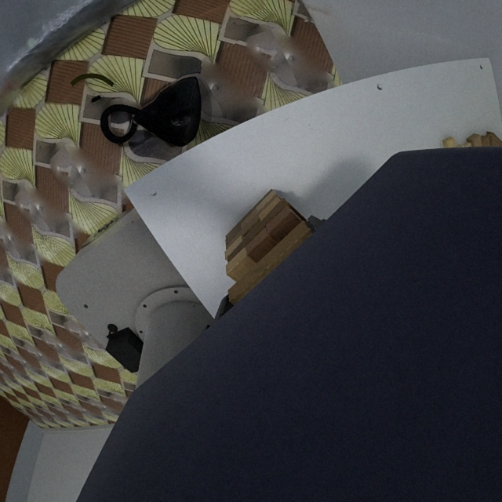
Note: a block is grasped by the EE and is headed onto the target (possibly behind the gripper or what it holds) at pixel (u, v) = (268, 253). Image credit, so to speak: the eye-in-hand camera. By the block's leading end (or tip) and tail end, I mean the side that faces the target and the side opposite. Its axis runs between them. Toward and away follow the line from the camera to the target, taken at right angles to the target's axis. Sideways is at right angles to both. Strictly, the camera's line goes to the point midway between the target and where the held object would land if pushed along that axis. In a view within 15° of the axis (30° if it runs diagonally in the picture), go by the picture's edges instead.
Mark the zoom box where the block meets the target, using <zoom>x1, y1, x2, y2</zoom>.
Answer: <zoom>200, 200, 350, 350</zoom>
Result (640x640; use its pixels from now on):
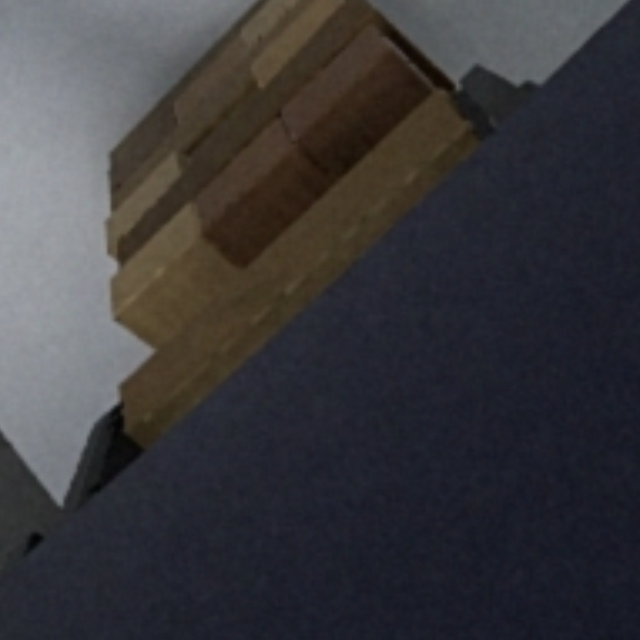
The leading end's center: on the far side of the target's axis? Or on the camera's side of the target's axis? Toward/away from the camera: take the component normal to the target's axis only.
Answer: camera's side
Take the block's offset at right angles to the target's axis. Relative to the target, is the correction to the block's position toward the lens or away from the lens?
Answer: Away from the lens
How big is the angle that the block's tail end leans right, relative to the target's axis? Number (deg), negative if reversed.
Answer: 0
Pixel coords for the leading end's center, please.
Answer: (319, 284)
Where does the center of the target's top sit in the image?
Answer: (293, 229)
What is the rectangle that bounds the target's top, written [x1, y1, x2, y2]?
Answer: [198, 141, 386, 310]
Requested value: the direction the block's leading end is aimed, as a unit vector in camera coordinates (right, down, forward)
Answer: [-0.13, -0.47, 0.87]
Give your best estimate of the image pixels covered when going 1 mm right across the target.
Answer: 6.0
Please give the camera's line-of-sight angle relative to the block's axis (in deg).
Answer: 34
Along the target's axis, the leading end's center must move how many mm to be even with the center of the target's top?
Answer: 21 mm
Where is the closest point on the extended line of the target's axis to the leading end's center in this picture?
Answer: (319, 294)
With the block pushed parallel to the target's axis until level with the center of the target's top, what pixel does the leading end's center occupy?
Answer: (293, 220)
